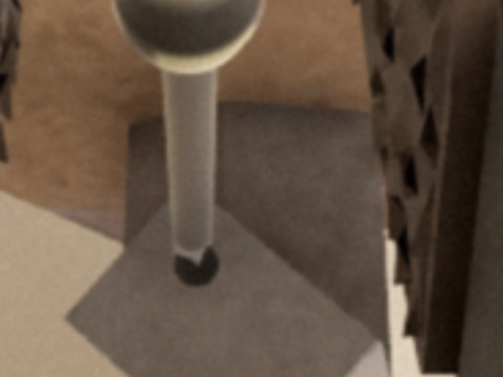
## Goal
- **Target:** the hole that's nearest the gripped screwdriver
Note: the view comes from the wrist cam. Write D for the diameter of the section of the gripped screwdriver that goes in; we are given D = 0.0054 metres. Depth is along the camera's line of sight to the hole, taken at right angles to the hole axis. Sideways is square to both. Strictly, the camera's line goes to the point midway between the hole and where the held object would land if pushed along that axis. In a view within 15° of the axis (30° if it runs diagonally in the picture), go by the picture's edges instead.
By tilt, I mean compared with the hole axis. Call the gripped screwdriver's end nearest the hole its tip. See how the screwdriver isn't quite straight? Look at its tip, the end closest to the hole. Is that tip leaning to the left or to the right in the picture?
Left
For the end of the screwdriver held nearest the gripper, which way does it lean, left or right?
right
